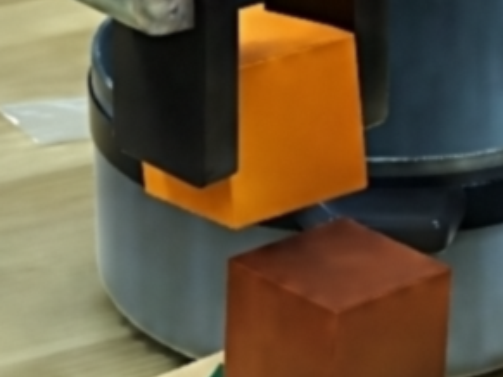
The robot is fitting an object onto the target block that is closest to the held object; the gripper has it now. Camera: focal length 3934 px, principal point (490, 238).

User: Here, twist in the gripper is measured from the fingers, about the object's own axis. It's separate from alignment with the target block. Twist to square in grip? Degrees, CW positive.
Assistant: -7°
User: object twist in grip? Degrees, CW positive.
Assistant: +7°
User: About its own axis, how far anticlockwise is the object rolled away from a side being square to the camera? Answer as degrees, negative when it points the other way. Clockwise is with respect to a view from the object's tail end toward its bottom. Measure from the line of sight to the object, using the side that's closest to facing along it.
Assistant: 33
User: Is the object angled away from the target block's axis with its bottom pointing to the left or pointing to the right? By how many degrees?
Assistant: 7° right
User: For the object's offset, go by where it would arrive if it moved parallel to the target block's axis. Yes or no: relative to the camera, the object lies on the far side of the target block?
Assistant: Yes
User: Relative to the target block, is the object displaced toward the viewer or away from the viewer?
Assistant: Away from the viewer
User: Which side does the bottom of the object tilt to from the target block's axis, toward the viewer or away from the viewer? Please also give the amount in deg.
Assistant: 5° toward
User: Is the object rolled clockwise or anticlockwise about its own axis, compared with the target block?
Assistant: clockwise
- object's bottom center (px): (256, 190)
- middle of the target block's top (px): (340, 261)
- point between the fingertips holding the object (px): (255, 132)
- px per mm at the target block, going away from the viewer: 2.7
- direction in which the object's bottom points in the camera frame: [0.07, 0.94, 0.34]
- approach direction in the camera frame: [-0.06, 0.91, 0.41]
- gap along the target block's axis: 8.3 mm
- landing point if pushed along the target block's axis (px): (254, 239)
